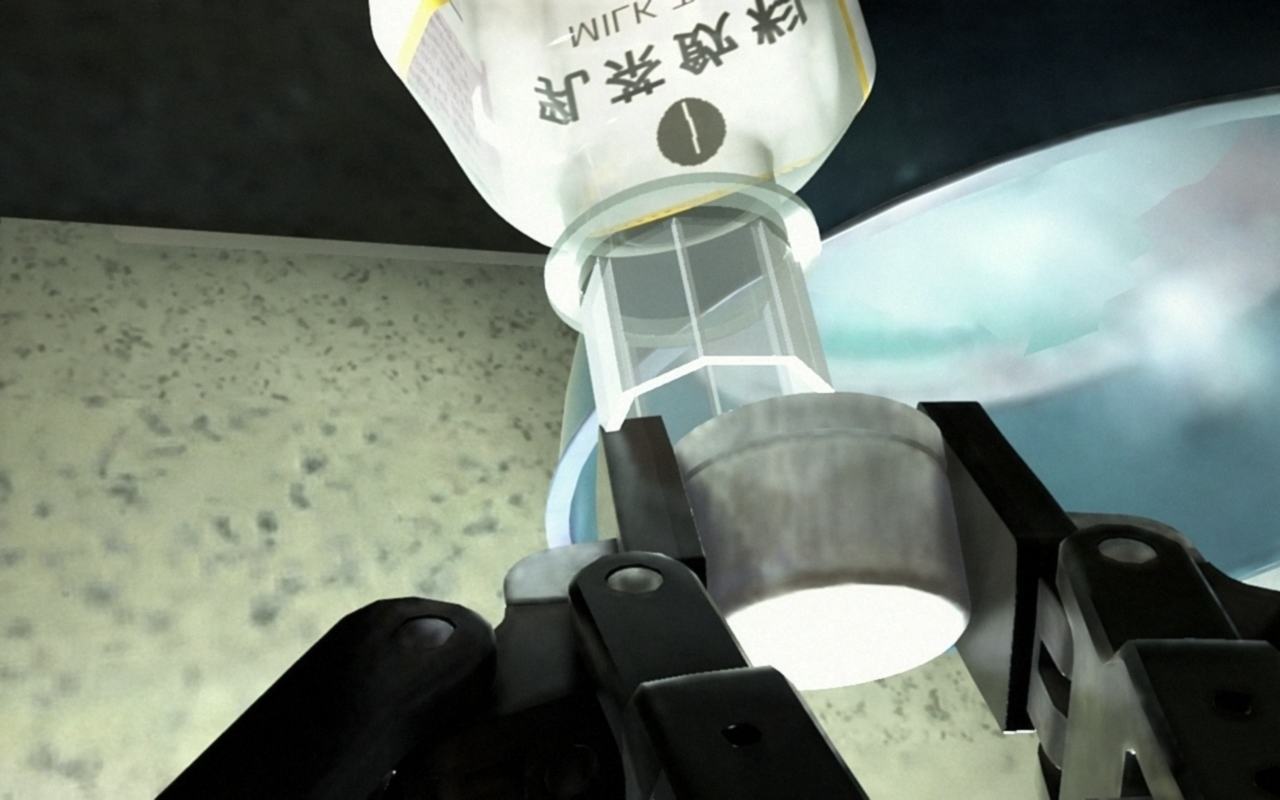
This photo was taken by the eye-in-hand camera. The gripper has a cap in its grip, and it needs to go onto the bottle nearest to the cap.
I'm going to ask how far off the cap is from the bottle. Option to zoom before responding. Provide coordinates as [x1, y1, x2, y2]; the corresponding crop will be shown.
[410, 100, 1110, 800]
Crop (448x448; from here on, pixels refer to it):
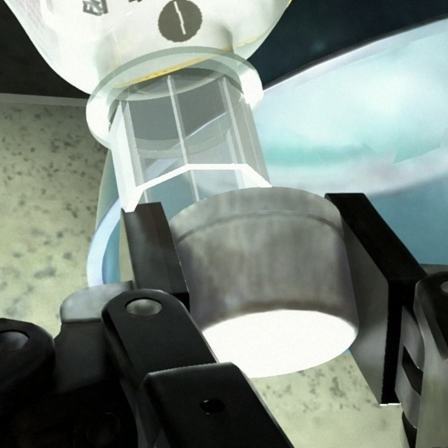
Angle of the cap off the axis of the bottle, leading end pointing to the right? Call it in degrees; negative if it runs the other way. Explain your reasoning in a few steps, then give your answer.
Leading end at [250, 229]
20 mm back along its center line: [265, 336]
If it were straight, that would be at [275, 335]
The difference has a component of 10.3 px to the left
At about 6.05 px/mm, that's 10.3 / 6.05 = 1.7 mm
Its tail end leans asin(1.7 / 20) = 5° that way, so its leading end points to the right
Answer: +5
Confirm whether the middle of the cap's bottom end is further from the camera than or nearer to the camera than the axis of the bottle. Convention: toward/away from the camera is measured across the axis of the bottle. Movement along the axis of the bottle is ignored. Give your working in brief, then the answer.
Leading end at [250, 229], bottle at [196, 202]
Gap along the axis ≈ 5.6 mm
Pushed straight on, it lands at [243, 202]
Its miss has a component of 10.1 px further from the camera
Scale that way ≈ 2.67 px/mm
Offset = 10.1 / 2.67 = 3.8 mm
Answer: further
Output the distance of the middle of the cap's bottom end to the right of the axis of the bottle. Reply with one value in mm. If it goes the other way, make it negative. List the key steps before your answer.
Leading end at [250, 229], bottle at [196, 202]
Gap along the axis ≈ 5.6 mm
Pushed straight on, it lands at [243, 202]
Its miss has a component of 45.4 px to the right
Scale that way ≈ 5.64 px/mm
Offset = 45.4 / 5.64 = 8.0 mm
Answer: +8.0
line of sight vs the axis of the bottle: 61°
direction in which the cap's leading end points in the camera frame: [-0.08, -0.87, 0.49]
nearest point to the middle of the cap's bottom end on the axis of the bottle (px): [202, 230]
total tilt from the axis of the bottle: 5°
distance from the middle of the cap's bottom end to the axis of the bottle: 8.9 mm
